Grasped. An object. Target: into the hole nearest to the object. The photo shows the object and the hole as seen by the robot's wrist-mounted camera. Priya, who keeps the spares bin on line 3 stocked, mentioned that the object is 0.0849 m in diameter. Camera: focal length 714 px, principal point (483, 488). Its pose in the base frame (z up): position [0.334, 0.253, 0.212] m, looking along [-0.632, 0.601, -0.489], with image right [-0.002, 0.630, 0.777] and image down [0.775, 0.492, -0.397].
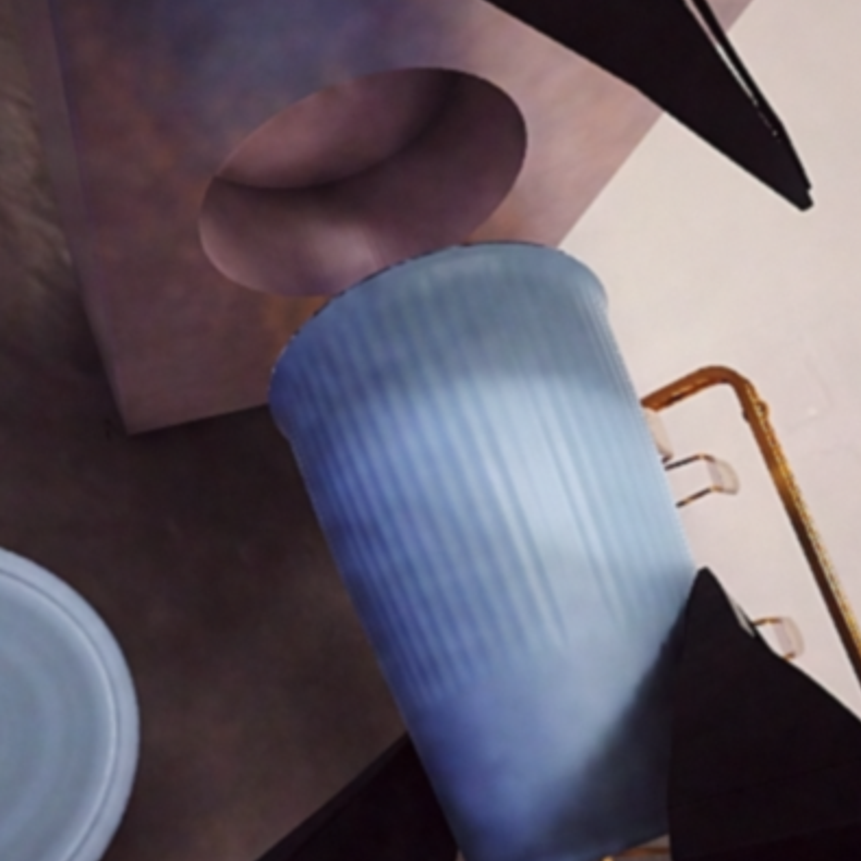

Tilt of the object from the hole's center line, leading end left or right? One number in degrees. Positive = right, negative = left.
+1
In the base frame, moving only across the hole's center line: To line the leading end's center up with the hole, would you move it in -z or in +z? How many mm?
-z, 0.8 mm
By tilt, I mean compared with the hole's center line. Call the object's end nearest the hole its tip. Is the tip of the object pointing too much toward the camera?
No
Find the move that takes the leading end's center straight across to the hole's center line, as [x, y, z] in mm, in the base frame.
[0.3, -0.4, -0.8]
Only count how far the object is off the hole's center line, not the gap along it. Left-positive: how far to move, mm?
0.9 mm
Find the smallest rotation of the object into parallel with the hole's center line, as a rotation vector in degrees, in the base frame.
[-3, 4, 13]
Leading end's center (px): (444, 369)
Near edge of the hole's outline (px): (323, 89)
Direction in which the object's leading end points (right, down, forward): [-0.33, -0.87, 0.37]
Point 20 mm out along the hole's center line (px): (400, 272)
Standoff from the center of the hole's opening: 47.8 mm
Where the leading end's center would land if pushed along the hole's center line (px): (375, 202)
